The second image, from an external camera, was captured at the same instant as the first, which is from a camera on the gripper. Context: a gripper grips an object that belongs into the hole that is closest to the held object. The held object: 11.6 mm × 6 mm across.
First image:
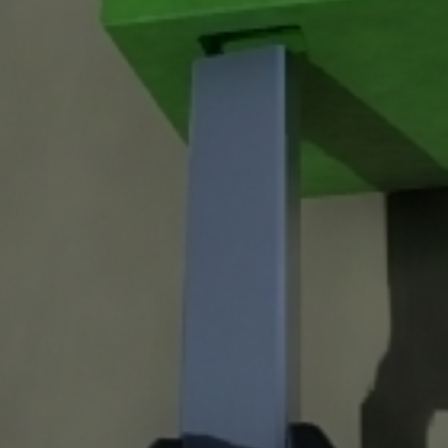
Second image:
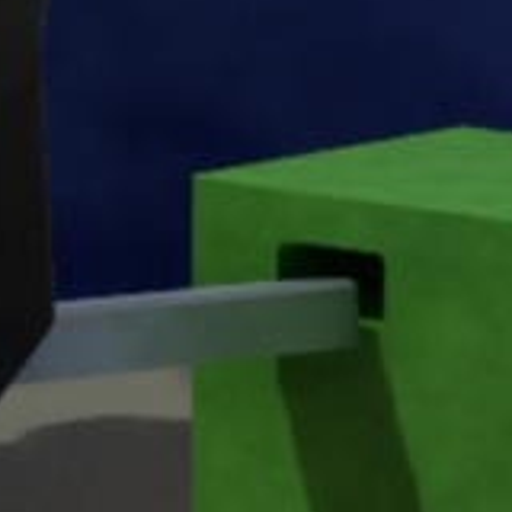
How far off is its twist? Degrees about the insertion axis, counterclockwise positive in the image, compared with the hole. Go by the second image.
+8
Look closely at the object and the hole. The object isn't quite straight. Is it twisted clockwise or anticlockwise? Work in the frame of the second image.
anticlockwise
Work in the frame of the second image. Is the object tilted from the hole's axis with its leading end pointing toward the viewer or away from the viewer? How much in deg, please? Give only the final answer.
away, 1 degree
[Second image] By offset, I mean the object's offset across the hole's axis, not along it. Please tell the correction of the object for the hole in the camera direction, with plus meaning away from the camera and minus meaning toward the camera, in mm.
-2 mm
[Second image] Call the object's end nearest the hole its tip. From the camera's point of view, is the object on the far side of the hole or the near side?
The far side
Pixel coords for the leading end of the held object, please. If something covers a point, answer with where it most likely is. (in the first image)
[245, 64]
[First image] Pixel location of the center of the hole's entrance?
[253, 43]
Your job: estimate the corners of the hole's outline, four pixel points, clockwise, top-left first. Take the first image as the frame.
[195, 35], [300, 23], [310, 50], [209, 61]
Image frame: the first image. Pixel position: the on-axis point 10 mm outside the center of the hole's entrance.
[254, 121]
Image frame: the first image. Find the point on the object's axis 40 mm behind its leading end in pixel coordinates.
[239, 396]
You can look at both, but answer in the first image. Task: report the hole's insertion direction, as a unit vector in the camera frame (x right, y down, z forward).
[0.00, -0.91, 0.42]
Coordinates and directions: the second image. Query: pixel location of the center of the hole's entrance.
[330, 284]
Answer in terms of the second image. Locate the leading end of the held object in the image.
[307, 314]
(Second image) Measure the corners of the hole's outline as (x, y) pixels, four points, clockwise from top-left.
[277, 239], [385, 254], [384, 329], [276, 313]
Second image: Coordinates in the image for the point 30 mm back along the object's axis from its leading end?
[84, 337]
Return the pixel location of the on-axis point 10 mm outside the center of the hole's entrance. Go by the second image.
[258, 298]
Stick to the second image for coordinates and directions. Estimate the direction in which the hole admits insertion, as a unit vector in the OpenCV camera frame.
[0.64, -0.14, 0.76]
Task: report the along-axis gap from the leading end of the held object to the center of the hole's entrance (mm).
1 mm
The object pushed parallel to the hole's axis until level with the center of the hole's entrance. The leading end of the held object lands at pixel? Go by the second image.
[316, 312]
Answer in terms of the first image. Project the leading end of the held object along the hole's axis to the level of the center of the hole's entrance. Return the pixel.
[245, 55]
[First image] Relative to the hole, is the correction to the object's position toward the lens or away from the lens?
Toward the lens
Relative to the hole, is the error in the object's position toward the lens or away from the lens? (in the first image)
Away from the lens
